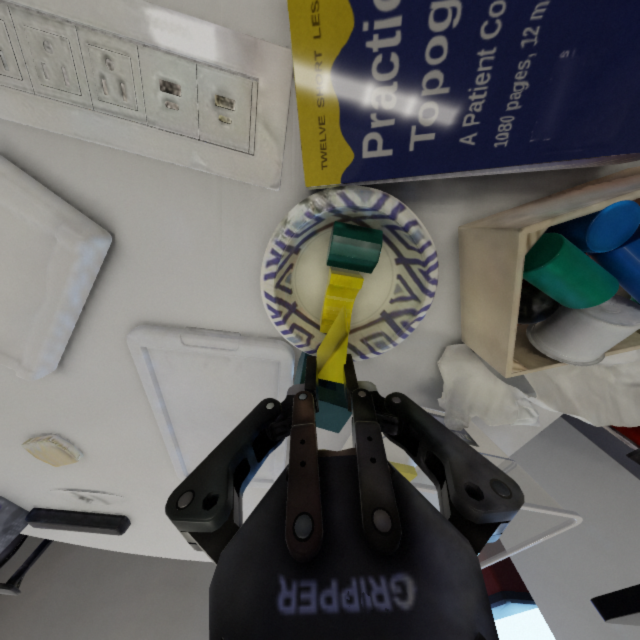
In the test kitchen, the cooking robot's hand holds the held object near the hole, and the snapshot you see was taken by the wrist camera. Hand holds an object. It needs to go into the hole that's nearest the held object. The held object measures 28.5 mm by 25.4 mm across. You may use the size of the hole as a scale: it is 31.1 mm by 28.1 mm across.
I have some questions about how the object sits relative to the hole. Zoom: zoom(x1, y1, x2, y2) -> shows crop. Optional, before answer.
zoom(240, 270, 430, 460)
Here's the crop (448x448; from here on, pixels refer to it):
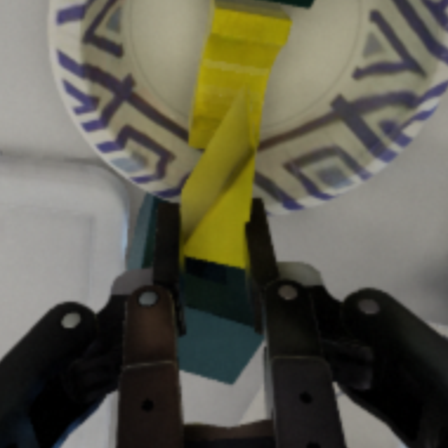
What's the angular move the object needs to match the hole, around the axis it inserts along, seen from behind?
7 degrees clockwise
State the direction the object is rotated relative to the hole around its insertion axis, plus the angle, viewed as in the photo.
counterclockwise, 7°
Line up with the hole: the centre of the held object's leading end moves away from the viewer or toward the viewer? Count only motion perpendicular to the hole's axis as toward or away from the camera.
Away
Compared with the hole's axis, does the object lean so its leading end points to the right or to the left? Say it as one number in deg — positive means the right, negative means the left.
-5
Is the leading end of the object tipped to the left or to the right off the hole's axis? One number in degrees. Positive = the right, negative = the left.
-5
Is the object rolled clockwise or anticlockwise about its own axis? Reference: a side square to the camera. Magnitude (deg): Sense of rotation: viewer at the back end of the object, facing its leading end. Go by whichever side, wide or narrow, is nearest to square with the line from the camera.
31 deg anticlockwise
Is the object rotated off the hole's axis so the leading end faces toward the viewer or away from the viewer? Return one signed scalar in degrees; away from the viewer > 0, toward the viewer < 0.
15
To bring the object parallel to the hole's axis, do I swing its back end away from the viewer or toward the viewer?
Away
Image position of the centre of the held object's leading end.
(211, 227)
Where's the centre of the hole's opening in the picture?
(193, 246)
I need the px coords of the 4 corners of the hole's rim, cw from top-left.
(165, 212), (224, 232), (226, 286), (158, 264)
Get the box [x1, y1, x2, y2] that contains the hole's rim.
[158, 212, 226, 286]
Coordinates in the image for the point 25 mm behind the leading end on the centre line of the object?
(239, 189)
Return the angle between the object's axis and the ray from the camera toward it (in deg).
40
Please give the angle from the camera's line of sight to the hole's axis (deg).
51
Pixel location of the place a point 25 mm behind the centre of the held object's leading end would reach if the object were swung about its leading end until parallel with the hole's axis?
(238, 176)
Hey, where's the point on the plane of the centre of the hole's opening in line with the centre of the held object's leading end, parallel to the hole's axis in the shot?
(193, 261)
